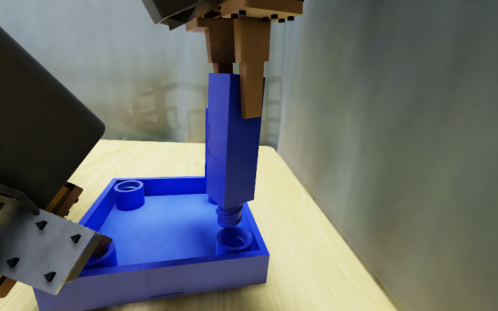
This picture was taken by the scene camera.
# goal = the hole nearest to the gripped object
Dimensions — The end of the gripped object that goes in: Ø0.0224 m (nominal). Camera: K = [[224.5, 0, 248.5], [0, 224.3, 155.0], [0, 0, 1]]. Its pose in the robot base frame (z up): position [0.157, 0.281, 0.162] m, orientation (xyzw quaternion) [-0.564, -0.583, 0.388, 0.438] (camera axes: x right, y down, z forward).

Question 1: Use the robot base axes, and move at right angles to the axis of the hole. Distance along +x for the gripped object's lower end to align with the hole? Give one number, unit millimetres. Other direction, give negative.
5.7
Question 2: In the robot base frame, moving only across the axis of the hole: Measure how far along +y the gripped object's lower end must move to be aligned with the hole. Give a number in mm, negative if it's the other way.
6.3
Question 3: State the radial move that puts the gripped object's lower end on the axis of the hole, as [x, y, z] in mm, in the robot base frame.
[5.7, 6.3, 0.0]
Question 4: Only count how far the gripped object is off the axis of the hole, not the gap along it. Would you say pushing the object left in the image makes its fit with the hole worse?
Yes
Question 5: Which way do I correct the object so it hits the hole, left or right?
right
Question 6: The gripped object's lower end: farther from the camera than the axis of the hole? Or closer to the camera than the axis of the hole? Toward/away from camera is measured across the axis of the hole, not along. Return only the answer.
farther
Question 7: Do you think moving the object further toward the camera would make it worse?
No
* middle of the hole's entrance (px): (234, 237)
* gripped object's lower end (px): (228, 221)
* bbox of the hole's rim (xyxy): [220, 228, 248, 247]
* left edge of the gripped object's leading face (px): (216, 221)
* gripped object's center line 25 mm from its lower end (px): (229, 196)
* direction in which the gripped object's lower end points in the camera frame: [-0.08, 0.95, 0.31]
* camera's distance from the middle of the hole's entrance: 21.1 cm
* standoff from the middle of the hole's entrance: 11.8 mm
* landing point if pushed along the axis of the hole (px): (227, 232)
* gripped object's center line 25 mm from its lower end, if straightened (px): (229, 196)
